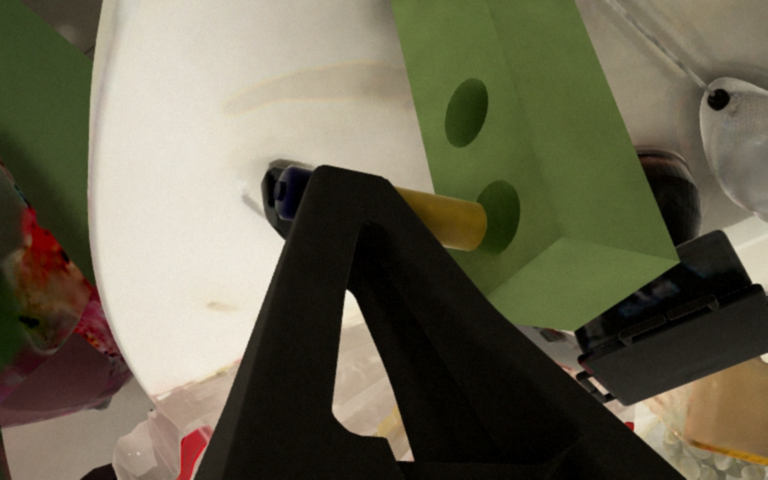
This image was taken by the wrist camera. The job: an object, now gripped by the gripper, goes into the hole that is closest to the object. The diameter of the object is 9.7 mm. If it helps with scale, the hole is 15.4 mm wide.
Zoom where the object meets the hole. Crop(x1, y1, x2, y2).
crop(390, 170, 550, 330)
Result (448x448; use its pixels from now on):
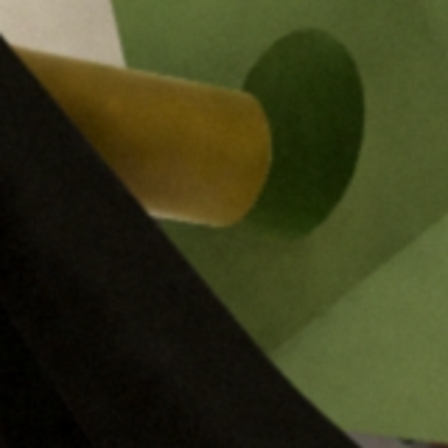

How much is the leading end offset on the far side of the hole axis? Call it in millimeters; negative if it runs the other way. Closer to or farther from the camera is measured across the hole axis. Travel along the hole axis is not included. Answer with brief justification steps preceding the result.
Leading end at (238,160), hole at (292,134)
Gap along the axis ≈ 2.8 mm
Pushed straight in, it lands at (269,167)
Its miss has a component of 15.6 px to the far side
Scale that way ≈ 8.53 px/mm
Offset = 15.6 / 8.53 = 1.8 mm
Answer: 1.8

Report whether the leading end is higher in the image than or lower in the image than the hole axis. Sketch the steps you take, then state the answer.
Leading end at (238,160), hole at (292,134)
Gap along the axis ≈ 2.8 mm
Pushed straight in, it lands at (269,167)
Its miss has a component of 36.0 px toward the bottom of the picture
Scale that way ≈ 13.93 px/mm
Offset = 36.0 / 13.93 = 2.6 mm
Answer: Lower

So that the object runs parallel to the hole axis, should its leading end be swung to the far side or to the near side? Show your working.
Leading end at (238,160)
10 mm back along its center line: (118,138)
If it were straight, that would be at (124,137)
The difference has a component of 6.1 px to the far side
At about 7.93 px/mm, that's 6.1 / 7.93 = 0.8 mm
Its tail end leans asin(0.8 / 10) = 5° that way, so its leading end points to the near side
Answer: Far side
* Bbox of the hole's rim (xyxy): [225, 27, 365, 241]
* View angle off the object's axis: 58°
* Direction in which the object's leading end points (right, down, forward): [0.89, 0.15, 0.43]
